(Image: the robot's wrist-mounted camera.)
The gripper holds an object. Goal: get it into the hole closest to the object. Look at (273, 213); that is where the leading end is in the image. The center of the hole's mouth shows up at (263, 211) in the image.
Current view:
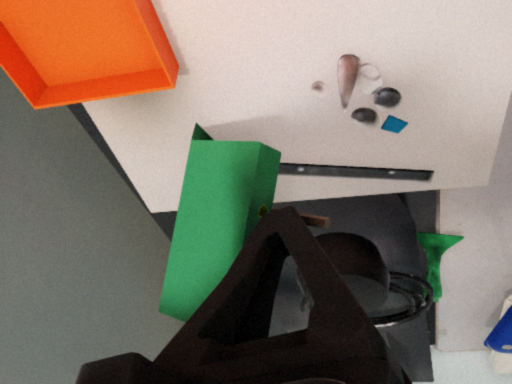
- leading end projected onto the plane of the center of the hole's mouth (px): (257, 211)
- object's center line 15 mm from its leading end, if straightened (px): (304, 218)
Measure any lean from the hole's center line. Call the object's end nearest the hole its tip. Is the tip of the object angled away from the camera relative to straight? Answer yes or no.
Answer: yes
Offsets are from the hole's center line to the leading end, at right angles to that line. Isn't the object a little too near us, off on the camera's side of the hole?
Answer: Yes
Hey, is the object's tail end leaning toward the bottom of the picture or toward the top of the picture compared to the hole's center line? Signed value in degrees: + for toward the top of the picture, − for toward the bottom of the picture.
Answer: -1
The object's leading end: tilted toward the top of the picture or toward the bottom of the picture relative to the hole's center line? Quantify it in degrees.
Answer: 1 degree up
